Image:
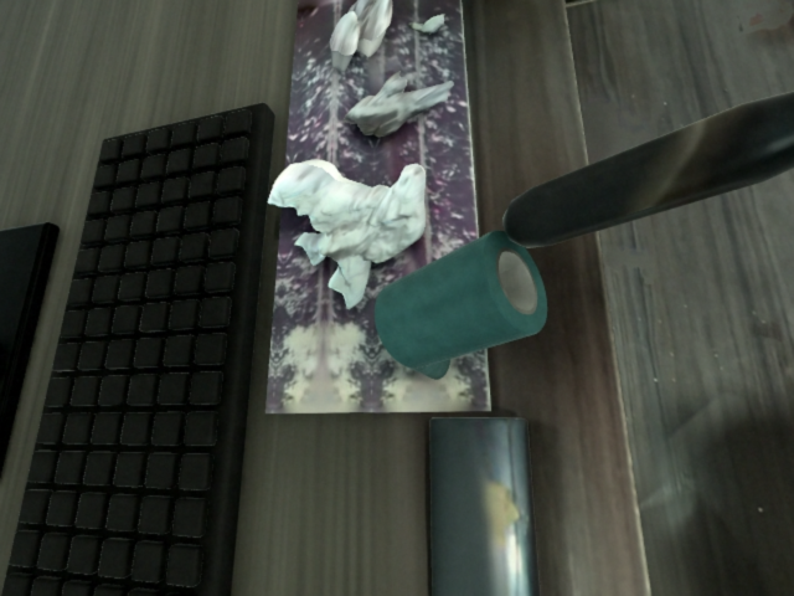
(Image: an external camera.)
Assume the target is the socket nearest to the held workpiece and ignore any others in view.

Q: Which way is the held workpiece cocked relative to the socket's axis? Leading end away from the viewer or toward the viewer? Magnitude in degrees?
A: toward, 3 degrees
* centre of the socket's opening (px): [517, 280]
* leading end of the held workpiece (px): [507, 228]
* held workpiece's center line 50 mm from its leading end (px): [683, 167]
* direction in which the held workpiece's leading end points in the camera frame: [-0.75, 0.21, 0.63]
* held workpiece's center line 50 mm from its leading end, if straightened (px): [673, 144]
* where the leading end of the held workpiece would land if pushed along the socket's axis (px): [500, 231]
